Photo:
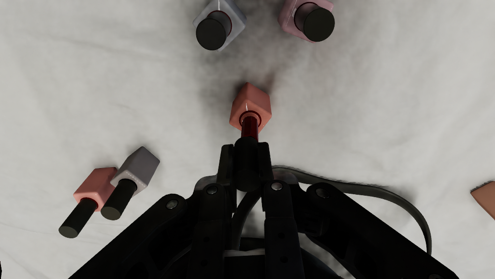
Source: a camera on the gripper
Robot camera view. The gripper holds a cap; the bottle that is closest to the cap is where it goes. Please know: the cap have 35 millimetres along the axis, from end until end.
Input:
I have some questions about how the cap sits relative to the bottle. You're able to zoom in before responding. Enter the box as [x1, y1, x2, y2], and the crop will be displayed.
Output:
[200, 100, 300, 200]
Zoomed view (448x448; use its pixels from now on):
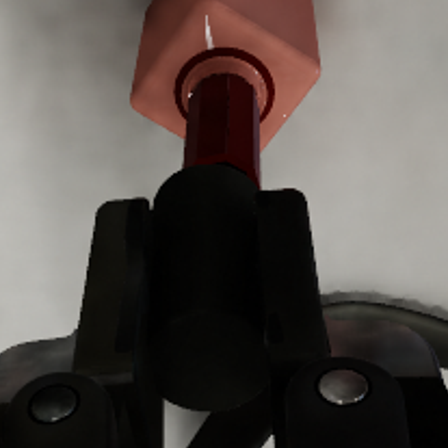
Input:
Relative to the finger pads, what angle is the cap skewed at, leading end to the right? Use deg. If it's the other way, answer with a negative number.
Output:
0
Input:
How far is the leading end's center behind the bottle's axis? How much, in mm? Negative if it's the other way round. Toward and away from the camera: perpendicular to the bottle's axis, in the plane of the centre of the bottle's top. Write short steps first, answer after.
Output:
Leading end at [208, 210], bottle at [221, 187]
Gap along the axis ≈ 10.2 mm
Pushed straight on, it lands at [210, 175]
Its miss has a component of 11.6 px toward the viewer
Scale that way ≈ 5.38 px/mm
Offset = 11.6 / 5.38 = 2.2 mm
Answer: -2.2
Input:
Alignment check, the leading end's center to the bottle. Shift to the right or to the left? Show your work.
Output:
Leading end at [208, 210], bottle at [221, 187]
Gap along the axis ≈ 10.2 mm
Pushed straight on, it lands at [210, 175]
Its miss has a component of 11.3 px to the left
Scale that way ≈ 6.33 px/mm
Offset = 11.3 / 6.33 = 1.8 mm
Answer: Right
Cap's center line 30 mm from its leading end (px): [207, 339]
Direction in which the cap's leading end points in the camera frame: [0.00, -0.53, 0.85]
